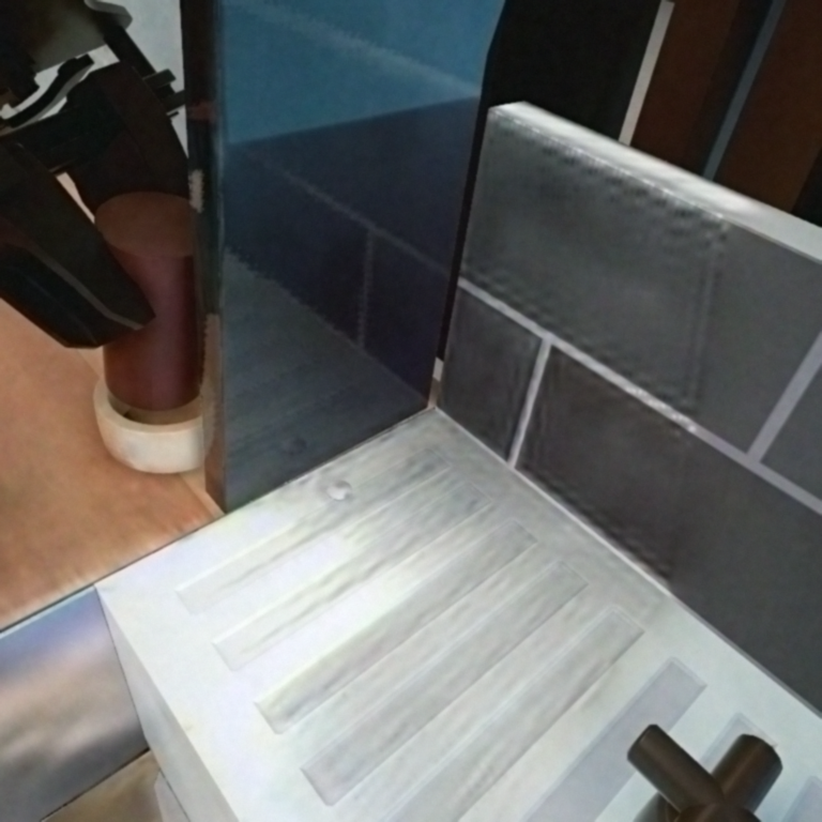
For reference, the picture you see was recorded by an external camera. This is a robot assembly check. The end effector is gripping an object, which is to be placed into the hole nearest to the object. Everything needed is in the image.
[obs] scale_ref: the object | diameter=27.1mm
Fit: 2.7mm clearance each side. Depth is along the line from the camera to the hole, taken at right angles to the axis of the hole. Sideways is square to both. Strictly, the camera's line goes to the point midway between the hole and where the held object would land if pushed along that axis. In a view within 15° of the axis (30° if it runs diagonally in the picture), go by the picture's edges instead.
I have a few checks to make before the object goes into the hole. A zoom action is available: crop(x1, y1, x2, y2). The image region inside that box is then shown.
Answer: crop(10, 100, 410, 500)
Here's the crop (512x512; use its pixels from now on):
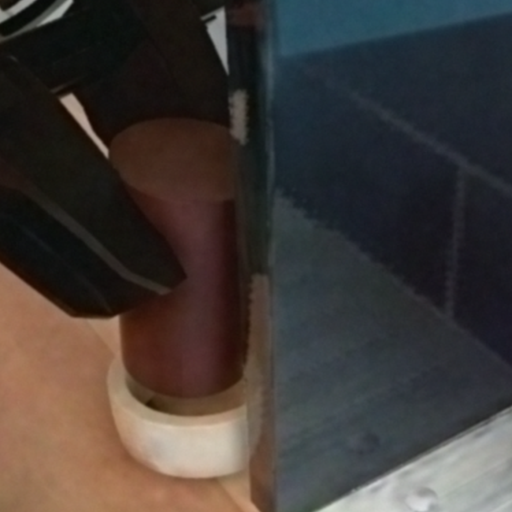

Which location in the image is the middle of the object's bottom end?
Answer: [187, 354]

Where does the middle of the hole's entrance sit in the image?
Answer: [202, 367]

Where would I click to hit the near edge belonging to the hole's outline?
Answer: [210, 414]

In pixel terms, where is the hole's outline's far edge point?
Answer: [195, 324]

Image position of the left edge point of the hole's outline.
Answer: [124, 377]

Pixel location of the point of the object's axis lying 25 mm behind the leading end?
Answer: [188, 267]

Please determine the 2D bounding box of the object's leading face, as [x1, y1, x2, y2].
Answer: [121, 312, 251, 399]

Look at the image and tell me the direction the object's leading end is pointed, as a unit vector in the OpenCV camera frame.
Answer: [-0.27, 0.67, 0.69]

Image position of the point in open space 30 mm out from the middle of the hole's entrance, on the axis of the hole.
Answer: [184, 255]

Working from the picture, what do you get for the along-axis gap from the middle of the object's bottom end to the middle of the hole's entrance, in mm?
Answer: 6

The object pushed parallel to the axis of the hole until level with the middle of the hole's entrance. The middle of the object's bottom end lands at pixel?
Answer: [191, 374]

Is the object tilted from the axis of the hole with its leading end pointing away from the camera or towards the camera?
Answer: away

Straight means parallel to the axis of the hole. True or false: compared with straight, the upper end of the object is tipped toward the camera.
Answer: True

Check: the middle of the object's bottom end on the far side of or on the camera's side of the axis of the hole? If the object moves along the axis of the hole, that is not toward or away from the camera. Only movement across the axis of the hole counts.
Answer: camera's side

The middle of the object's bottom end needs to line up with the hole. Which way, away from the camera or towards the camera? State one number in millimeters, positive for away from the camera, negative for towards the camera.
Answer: +2

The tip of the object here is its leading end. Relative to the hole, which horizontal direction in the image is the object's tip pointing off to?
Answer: Left

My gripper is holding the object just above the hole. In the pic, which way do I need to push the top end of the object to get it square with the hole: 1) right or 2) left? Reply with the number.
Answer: 2
